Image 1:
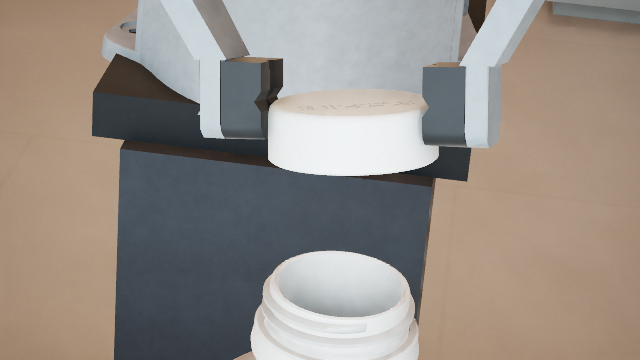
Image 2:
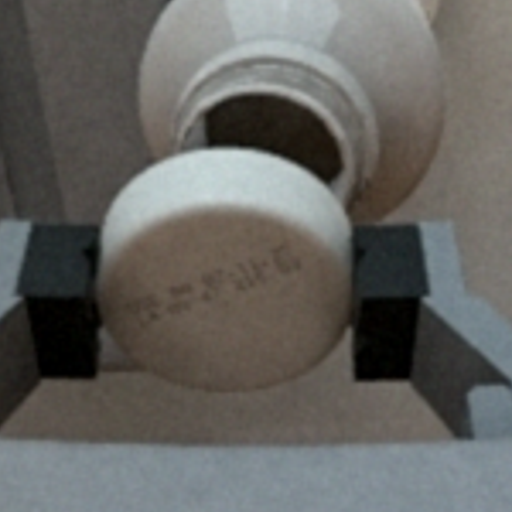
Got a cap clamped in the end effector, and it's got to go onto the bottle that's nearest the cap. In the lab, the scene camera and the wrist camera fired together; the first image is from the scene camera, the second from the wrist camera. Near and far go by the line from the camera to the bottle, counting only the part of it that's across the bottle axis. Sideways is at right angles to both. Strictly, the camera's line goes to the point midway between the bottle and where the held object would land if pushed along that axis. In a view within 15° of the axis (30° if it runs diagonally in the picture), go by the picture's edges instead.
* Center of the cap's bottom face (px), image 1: (353, 157)
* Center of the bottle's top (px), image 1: (340, 283)
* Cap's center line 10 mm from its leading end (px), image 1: (352, 114)
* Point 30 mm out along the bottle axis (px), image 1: (351, 169)
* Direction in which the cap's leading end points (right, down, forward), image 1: [0.02, 0.98, 0.22]
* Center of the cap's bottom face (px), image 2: (227, 251)
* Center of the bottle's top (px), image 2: (261, 173)
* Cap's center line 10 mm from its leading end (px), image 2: (225, 293)
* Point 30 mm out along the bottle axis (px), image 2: (232, 244)
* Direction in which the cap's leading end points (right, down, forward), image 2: [0.01, -0.40, 0.92]
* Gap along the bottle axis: 33.0 mm
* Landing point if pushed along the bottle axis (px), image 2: (260, 172)
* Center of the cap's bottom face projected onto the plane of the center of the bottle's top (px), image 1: (341, 283)
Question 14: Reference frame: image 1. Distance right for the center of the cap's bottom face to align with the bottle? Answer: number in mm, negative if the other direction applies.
-0.2
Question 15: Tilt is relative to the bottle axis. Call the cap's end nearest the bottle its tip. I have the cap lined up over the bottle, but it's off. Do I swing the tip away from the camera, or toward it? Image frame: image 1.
Away from the camera.
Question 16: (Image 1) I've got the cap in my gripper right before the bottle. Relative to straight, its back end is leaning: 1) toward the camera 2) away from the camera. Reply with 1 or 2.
2
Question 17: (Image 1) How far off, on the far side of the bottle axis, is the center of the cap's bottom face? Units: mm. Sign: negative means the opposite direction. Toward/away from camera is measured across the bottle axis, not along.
-0.2
